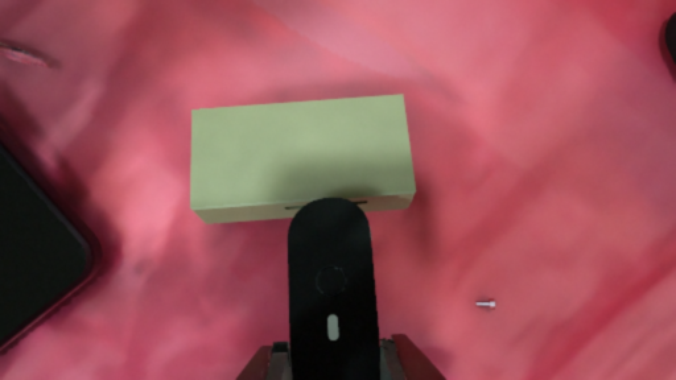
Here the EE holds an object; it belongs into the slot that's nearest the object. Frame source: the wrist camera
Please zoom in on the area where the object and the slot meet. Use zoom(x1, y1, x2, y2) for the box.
zoom(190, 100, 470, 380)
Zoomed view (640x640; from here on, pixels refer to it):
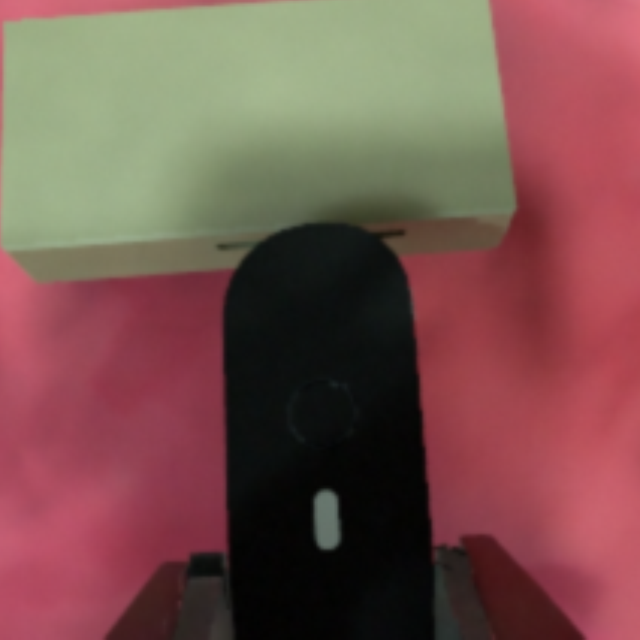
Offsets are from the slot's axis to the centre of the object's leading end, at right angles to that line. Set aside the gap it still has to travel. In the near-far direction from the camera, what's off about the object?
It's too near the camera.
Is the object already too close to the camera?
Yes
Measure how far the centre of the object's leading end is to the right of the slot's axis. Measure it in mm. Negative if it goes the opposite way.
0
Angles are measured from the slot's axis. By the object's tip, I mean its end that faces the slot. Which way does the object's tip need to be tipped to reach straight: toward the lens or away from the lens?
Toward the lens, by 2°.
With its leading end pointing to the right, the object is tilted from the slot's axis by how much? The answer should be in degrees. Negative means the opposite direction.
1
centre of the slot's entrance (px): [311, 240]
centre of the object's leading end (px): [312, 224]
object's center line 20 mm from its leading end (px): [324, 440]
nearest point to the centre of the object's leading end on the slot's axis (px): [312, 250]
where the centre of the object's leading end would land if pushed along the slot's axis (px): [311, 214]
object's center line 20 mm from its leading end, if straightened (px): [328, 441]
